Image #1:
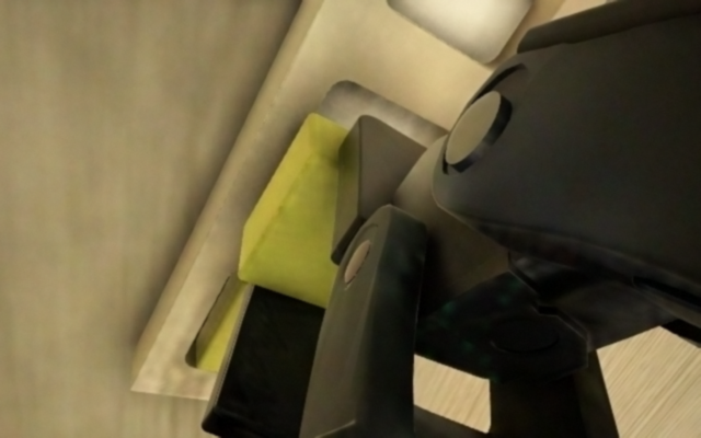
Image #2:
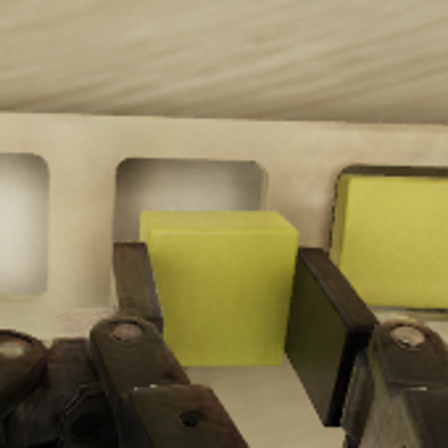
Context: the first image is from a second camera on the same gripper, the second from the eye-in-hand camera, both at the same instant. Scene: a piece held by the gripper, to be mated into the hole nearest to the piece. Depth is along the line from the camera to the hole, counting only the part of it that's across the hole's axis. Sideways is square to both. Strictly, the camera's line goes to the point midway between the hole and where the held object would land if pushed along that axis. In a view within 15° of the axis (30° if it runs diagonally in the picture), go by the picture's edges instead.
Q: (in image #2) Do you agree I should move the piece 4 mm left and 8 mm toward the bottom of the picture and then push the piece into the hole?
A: Not yet. That move goes the wrong way. Swing the piece's rear end 7° left and 7° toward the top of the picture, pivoting on its leading end. Shift the piece 4 mm left and 8 mm toward the top of the picture. Then guide it straight in.
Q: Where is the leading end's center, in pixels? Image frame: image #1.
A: [340, 200]
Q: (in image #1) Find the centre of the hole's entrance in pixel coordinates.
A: [366, 177]
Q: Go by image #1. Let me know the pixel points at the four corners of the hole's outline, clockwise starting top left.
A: [337, 73], [468, 140], [388, 256], [261, 214]
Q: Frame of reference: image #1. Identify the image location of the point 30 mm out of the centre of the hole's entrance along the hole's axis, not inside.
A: [413, 256]
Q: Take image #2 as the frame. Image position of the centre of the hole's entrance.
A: [187, 236]
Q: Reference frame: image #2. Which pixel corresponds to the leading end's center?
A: [204, 275]
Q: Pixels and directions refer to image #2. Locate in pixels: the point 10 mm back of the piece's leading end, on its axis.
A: [212, 290]
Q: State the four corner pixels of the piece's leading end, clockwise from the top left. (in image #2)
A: [140, 208], [278, 210], [263, 337], [133, 337]
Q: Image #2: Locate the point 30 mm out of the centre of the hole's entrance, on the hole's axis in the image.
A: [194, 259]
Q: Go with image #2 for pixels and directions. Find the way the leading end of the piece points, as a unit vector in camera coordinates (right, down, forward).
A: [-0.05, -0.37, 0.93]
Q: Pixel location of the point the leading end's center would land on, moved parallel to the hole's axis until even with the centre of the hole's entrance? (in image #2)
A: [201, 268]
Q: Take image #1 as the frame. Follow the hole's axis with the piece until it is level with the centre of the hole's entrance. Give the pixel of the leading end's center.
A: [330, 180]
